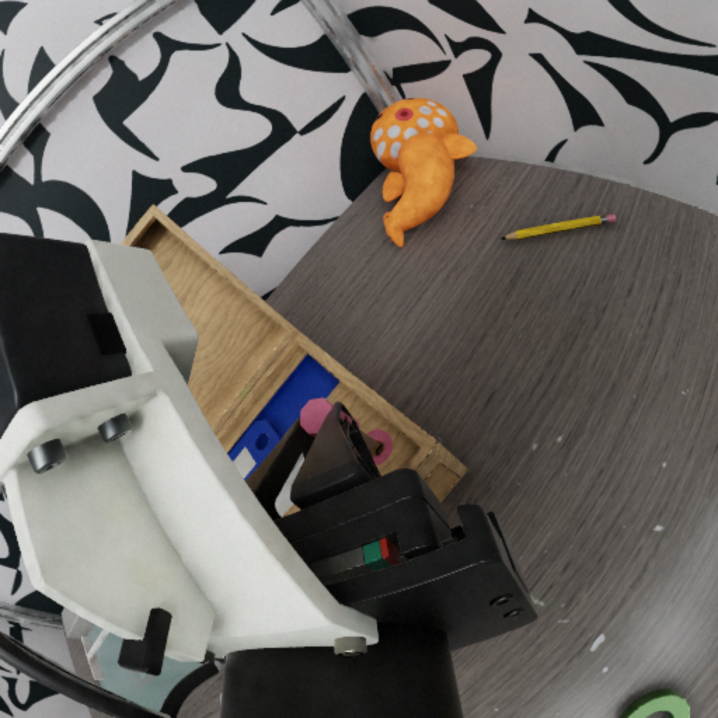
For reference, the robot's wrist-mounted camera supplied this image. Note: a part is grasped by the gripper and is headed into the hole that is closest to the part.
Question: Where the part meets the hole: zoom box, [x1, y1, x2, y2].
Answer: [300, 380, 450, 530]
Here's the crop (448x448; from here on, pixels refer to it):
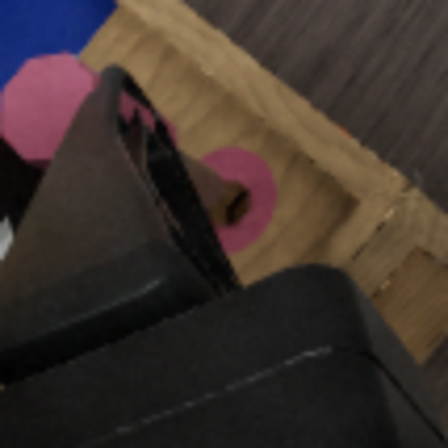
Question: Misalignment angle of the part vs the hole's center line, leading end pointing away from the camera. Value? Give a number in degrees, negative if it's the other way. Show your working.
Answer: If it were straight, the part would be seen about 31° from end-on
It's seen about 25° from end-on
Its rear end leans 31 - 25 = 6° toward the camera, so its leading end points away from the camera
So: 6
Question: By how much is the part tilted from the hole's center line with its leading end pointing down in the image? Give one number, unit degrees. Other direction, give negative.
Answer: -1
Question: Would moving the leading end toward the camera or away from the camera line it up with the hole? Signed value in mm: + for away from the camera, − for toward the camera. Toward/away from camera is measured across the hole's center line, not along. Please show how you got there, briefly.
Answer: Leading end at (211, 191), hole at (224, 200)
Gap along the axis ≈ 10.8 mm
Pushed straight in, it lands at (236, 205)
Its miss has a component of 12.5 px toward the camera
Scale that way ≈ 4.44 px/mm
Offset = 12.5 / 4.44 = 2.8 mm
So: 2.8
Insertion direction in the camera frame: [0.48, 0.46, 0.75]
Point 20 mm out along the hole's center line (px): (175, 172)
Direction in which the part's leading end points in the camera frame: [0.40, 0.40, 0.82]
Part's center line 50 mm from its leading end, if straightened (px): (58, 101)
